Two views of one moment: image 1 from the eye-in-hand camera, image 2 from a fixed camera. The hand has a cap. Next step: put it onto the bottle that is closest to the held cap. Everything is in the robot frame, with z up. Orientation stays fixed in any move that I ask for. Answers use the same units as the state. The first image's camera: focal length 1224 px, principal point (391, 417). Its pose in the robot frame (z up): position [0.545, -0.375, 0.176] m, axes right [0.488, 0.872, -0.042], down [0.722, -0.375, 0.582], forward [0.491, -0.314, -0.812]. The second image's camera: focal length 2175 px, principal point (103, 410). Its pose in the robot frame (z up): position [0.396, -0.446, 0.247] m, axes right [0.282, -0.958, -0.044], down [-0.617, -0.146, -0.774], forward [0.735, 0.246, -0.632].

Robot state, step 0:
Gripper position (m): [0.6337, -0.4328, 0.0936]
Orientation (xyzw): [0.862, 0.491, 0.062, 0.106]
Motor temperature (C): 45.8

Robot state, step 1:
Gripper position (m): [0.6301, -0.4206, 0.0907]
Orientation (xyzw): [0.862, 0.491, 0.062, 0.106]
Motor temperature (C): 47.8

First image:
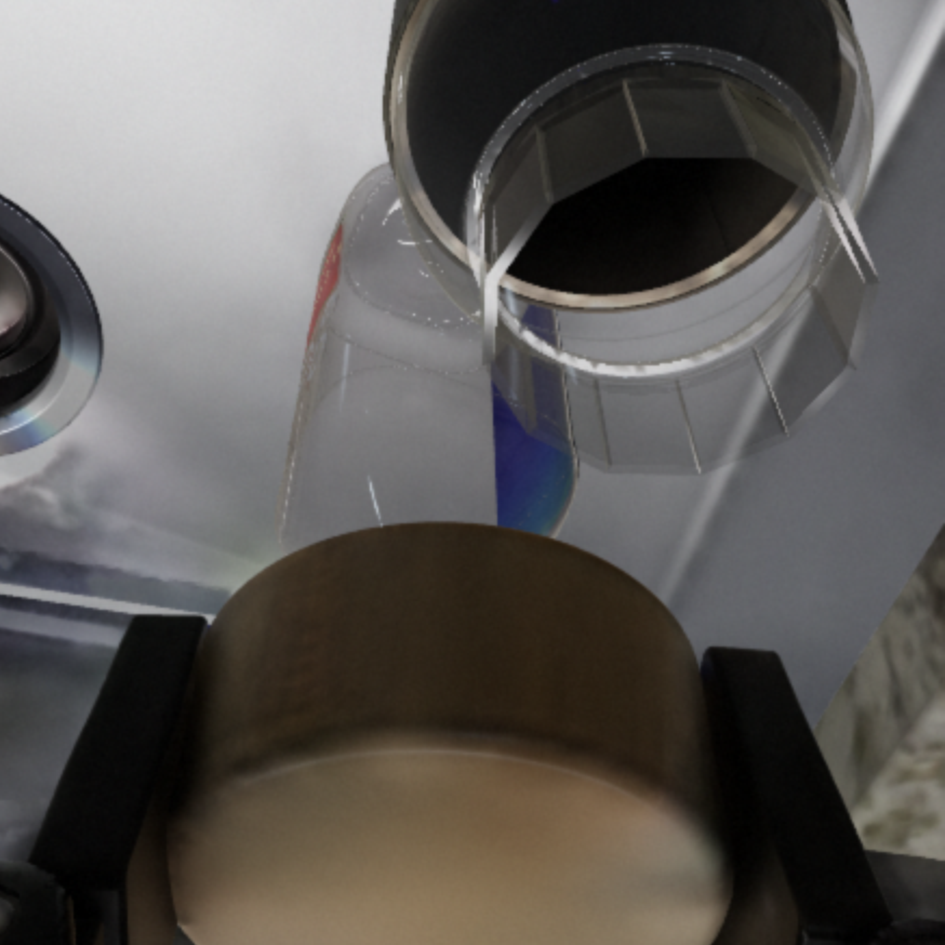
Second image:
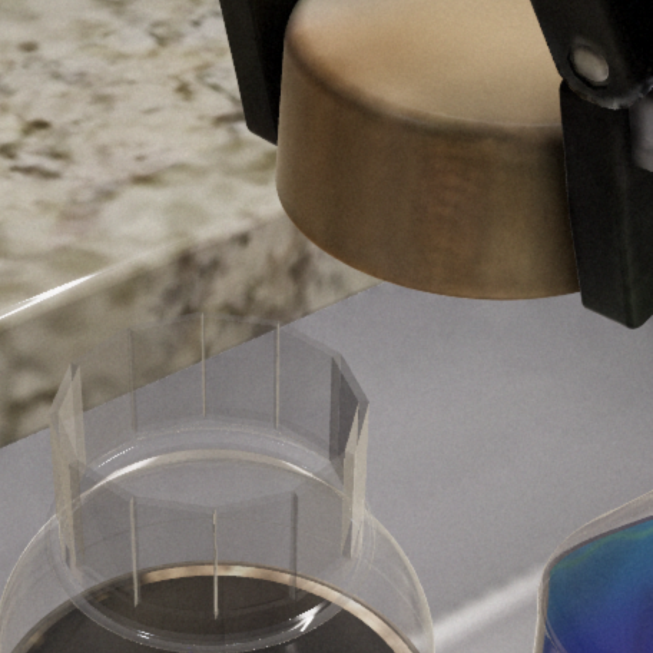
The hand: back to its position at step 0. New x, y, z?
[0.6337, -0.4328, 0.0936]

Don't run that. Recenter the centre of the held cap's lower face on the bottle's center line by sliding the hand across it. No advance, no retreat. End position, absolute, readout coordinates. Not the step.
[0.6220, -0.3876, 0.0907]

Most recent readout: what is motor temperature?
47.8 C

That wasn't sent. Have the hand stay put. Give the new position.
[0.6301, -0.4206, 0.0907]
